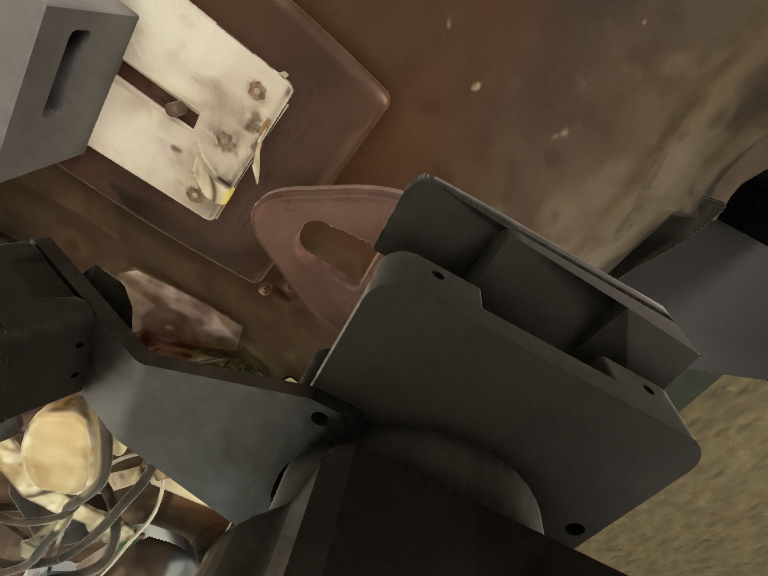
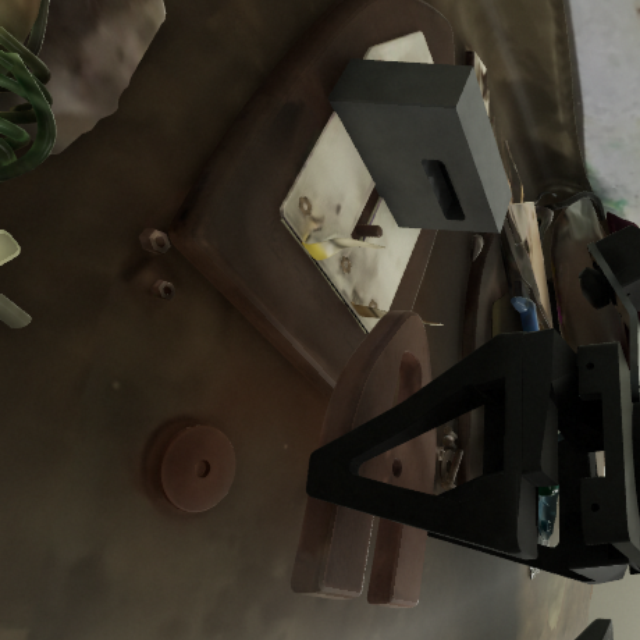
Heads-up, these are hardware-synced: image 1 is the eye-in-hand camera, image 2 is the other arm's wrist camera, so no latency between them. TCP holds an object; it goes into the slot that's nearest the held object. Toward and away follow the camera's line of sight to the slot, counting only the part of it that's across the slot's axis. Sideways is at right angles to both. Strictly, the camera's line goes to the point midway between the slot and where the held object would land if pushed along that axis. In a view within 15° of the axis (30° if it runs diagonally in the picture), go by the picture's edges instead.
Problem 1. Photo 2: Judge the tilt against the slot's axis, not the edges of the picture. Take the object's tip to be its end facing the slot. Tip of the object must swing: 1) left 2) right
2

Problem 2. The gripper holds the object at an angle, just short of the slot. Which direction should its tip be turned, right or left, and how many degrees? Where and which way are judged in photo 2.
Right, 9 degrees

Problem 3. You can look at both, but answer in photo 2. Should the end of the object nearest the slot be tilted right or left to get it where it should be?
right

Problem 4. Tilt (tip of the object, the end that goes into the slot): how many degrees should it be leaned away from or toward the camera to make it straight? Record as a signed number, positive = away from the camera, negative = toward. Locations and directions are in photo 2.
6°

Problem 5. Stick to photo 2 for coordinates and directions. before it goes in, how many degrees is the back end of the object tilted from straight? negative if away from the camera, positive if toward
-6°

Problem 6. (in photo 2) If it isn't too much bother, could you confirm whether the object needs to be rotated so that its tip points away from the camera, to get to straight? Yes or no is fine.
Yes

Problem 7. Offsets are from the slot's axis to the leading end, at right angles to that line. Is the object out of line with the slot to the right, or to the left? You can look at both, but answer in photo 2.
right

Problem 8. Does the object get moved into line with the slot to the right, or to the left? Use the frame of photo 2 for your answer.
left
